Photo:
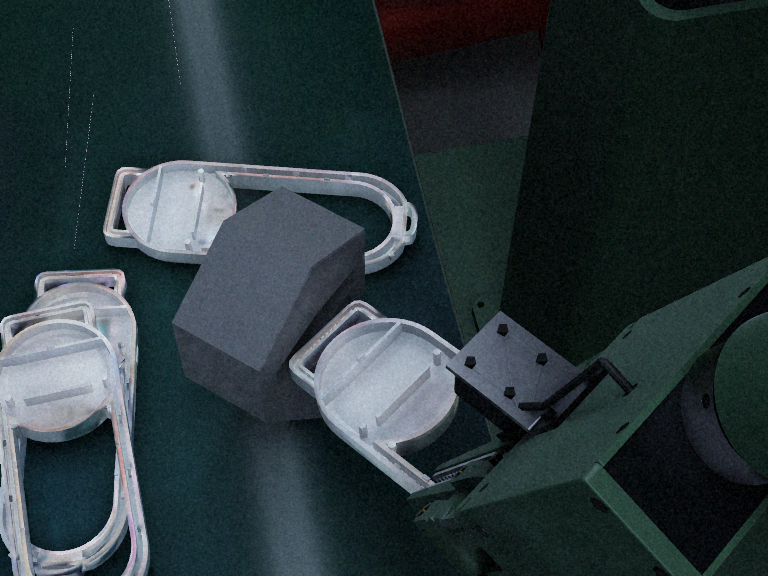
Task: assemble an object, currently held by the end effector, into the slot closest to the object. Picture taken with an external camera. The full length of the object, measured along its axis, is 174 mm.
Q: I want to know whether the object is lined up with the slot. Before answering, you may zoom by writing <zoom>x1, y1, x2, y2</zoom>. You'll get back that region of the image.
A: <zoom>250, 170, 580, 500</zoom>
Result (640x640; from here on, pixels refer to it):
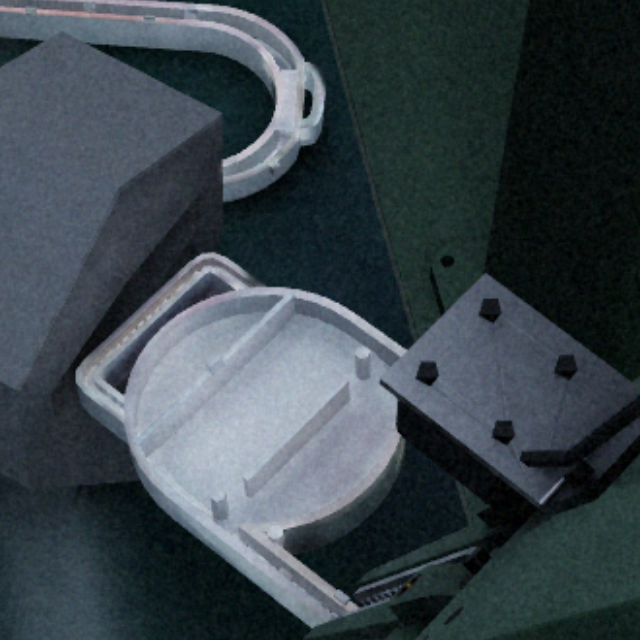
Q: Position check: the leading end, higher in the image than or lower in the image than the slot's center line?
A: Lower
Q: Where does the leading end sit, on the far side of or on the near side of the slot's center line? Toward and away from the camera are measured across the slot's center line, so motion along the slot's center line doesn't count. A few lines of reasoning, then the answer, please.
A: Leading end at [140, 322], slot at [128, 303]
Gap along the axis ≈ 6.4 mm
Pushed straight in, it lands at [117, 309]
Its miss has a component of 6.7 px to the near side
Scale that way ≈ 1.25 px/mm
Offset = 6.7 / 1.25 = 5.4 mm
Final answer: Near side
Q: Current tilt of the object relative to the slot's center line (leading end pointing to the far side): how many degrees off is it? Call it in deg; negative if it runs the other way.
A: 10
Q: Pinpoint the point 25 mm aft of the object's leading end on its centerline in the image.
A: [217, 380]
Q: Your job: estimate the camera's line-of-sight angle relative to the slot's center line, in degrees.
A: 73
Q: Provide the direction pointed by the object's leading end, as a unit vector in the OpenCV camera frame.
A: [-0.74, -0.52, 0.43]
